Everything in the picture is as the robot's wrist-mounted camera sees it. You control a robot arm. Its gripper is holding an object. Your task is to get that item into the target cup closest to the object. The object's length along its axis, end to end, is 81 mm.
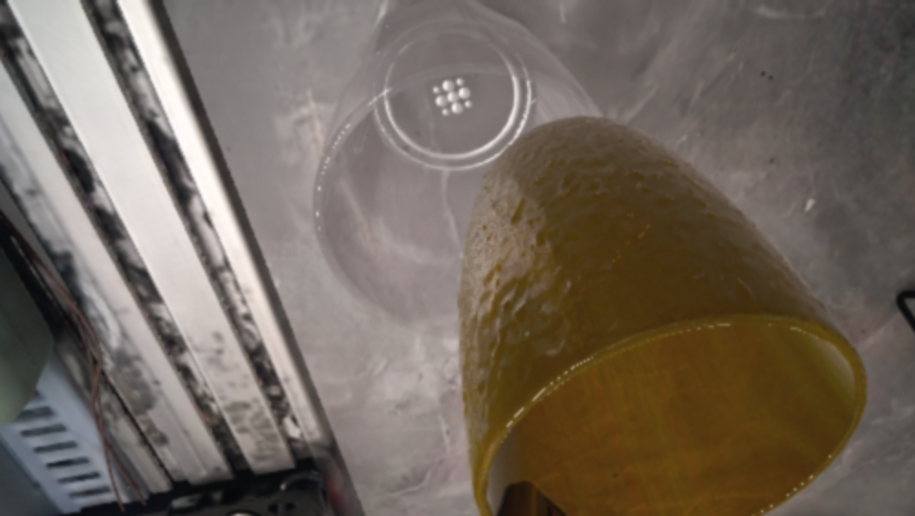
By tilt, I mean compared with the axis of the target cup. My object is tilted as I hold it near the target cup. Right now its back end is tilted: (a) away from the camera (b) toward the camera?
a
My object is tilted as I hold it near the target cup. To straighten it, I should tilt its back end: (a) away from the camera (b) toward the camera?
b
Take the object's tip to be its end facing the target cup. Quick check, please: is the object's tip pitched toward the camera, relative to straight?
Yes
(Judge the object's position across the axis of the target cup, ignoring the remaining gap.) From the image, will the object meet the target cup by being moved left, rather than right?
Yes
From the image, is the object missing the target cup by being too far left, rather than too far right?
No
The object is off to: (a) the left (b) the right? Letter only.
b
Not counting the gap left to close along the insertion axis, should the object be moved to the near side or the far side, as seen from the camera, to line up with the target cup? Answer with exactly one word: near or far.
far
